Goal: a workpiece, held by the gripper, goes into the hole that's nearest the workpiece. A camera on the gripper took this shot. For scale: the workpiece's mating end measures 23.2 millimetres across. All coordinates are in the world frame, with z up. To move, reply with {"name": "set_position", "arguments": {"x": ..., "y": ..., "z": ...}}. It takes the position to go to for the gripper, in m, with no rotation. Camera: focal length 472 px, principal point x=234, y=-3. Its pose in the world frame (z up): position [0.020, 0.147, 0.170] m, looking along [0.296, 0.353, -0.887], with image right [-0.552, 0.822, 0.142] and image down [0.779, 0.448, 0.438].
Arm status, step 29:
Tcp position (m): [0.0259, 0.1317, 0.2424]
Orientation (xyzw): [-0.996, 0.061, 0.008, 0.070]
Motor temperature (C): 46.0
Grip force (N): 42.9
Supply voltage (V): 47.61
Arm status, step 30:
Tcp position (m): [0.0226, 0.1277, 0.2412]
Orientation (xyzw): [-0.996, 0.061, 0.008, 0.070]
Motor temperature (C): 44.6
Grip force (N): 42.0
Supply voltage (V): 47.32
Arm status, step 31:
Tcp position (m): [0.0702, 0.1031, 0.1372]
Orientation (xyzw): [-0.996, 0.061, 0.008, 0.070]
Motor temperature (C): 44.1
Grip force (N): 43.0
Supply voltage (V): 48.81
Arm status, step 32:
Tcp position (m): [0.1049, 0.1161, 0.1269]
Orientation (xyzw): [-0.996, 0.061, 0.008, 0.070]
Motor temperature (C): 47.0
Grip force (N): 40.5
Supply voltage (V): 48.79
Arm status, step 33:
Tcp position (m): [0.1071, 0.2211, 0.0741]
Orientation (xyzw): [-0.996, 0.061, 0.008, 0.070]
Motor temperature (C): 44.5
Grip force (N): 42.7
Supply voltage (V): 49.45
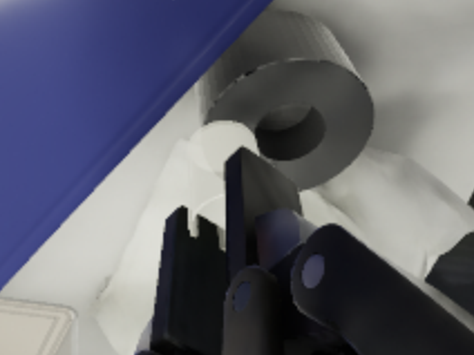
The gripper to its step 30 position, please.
{"name": "set_position", "arguments": {"x": 0.0226, "y": 0.1277, "z": 0.2412}}
